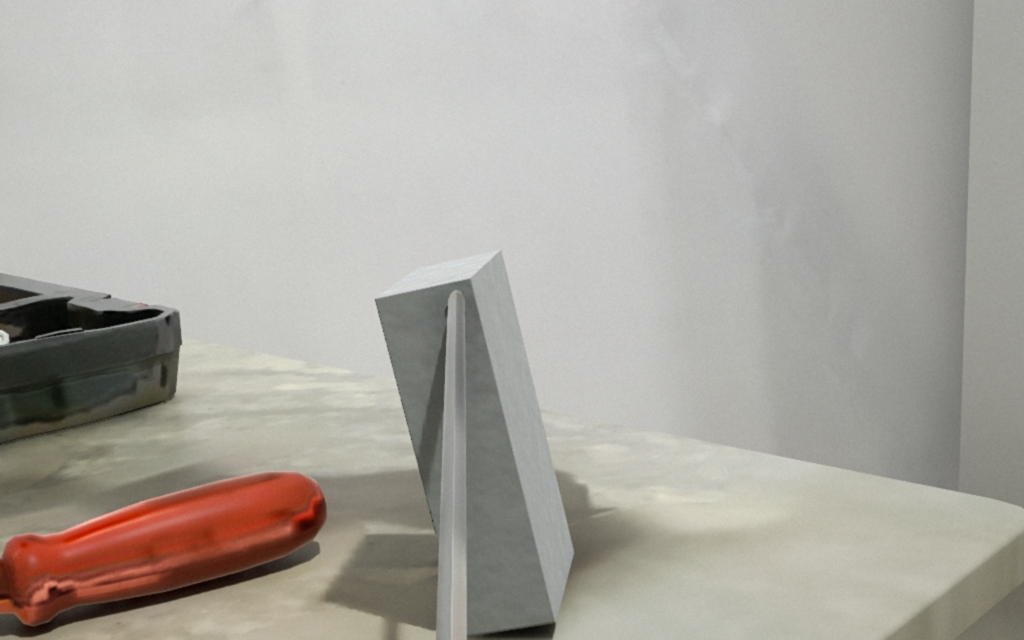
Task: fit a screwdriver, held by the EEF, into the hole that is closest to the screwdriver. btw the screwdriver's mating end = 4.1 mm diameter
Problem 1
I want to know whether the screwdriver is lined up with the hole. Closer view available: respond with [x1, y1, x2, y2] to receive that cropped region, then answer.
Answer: [400, 230, 500, 330]
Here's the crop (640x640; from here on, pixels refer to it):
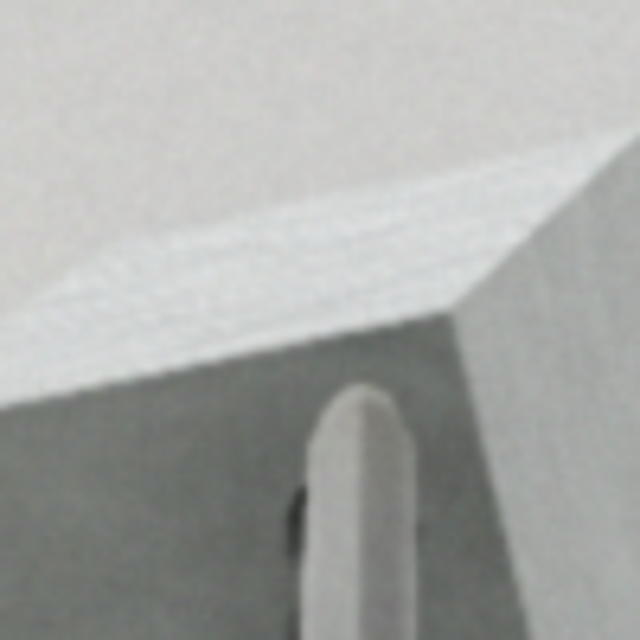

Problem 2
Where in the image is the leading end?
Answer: [362, 401]

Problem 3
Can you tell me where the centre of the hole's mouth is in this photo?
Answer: [352, 536]

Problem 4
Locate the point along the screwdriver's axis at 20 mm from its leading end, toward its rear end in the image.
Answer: [359, 576]

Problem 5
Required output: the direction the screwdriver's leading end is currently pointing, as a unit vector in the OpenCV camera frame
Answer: [-0.04, -0.33, 0.94]

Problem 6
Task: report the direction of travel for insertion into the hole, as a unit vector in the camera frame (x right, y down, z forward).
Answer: [0.15, -0.20, 0.97]

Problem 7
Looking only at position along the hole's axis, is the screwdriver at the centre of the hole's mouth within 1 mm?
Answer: Yes

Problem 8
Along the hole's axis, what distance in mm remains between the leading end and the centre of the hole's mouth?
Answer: 0 mm

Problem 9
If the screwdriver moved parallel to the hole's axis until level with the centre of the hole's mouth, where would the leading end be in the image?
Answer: [363, 400]

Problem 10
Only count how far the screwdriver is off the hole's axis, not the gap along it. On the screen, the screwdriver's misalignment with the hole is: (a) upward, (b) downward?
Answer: (a) upward

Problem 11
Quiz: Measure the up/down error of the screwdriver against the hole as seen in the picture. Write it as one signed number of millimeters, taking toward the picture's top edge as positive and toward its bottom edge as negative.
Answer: +5 mm

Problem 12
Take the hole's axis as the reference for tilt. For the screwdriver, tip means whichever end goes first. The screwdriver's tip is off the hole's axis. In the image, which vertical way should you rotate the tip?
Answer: Down

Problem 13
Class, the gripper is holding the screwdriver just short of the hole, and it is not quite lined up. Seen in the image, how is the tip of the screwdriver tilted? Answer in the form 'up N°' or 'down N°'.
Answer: up 8°

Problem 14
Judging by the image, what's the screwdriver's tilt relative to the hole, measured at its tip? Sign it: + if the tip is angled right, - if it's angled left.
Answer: -11°
